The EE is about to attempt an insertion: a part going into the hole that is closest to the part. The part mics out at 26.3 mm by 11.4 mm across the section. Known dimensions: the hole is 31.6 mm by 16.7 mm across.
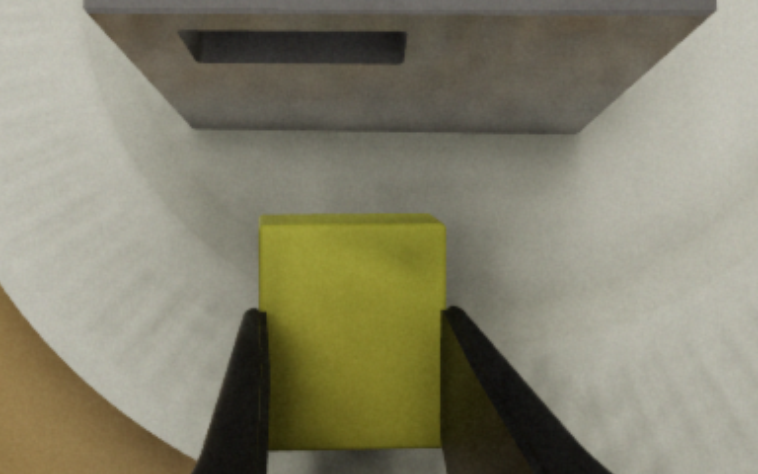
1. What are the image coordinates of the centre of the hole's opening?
(295, 48)
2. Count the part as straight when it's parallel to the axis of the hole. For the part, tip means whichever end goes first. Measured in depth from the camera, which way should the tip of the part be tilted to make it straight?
Away from the camera
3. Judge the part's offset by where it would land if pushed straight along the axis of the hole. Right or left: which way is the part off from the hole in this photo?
It's off to the right.
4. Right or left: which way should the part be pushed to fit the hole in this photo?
It should be pushed to the left.
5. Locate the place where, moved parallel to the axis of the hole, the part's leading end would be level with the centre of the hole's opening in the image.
(351, 61)
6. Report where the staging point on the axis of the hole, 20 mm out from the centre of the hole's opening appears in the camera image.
(290, 186)
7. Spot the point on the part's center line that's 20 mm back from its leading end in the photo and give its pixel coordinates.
(349, 355)
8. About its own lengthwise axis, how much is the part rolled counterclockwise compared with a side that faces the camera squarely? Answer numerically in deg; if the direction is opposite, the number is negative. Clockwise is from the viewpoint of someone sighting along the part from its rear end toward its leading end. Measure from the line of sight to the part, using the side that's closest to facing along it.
-6
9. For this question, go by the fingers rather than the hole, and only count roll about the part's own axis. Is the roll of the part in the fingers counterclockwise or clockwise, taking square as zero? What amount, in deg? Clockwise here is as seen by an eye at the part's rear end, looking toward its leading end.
0°
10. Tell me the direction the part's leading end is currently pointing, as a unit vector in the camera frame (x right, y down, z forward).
[0.00, -1.00, -0.03]
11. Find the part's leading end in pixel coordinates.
(349, 218)
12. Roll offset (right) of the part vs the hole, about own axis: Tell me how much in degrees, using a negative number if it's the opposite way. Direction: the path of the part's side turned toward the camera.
7
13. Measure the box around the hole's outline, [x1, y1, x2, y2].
[175, 30, 408, 64]
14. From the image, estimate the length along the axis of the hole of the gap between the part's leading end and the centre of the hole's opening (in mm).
23.6 mm
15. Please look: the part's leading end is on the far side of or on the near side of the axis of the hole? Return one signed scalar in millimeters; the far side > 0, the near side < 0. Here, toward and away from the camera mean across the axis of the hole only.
6.3
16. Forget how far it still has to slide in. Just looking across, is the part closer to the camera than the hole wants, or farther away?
farther away
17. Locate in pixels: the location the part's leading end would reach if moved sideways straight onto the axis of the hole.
(290, 212)
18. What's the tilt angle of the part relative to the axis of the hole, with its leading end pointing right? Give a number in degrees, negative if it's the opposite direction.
-1
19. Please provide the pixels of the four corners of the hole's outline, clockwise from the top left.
(175, 30), (408, 31), (403, 64), (196, 62)
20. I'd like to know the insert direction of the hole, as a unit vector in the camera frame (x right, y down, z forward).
[0.03, -0.98, 0.21]
